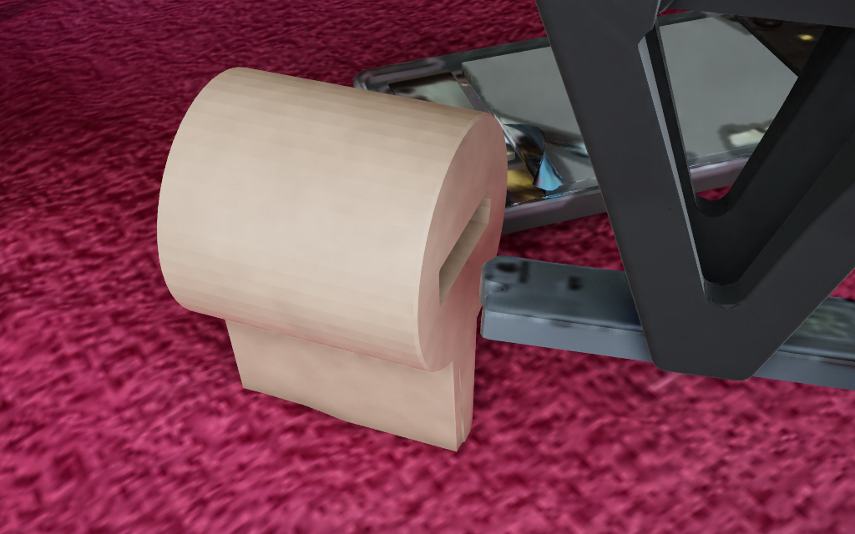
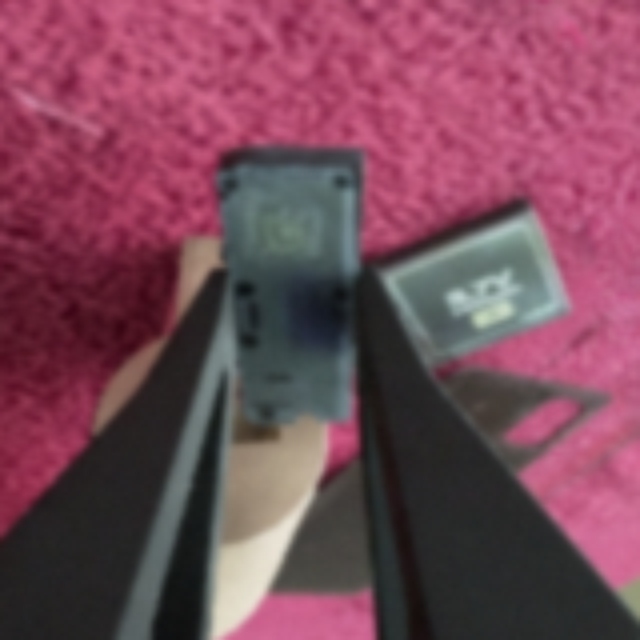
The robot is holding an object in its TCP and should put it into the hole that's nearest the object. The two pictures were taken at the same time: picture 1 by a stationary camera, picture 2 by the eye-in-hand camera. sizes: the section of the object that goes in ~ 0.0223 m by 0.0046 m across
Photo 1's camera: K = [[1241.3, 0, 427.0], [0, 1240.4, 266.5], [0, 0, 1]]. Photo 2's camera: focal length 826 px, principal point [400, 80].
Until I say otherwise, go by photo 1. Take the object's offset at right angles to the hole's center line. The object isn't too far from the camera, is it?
No, it isn't.
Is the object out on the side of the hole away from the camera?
No
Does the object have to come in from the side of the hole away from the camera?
No
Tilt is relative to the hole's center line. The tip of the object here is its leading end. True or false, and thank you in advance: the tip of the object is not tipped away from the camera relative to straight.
True
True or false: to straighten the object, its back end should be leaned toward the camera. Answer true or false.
true
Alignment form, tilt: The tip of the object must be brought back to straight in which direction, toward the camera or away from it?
The tip must be brought back 13.0° away from the camera.
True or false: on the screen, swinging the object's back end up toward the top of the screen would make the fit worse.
True
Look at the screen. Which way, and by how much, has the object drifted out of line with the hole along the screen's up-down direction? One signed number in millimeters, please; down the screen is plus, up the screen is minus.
+7 mm
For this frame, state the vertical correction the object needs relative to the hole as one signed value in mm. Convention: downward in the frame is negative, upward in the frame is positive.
+7 mm
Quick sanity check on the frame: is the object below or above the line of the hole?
Below
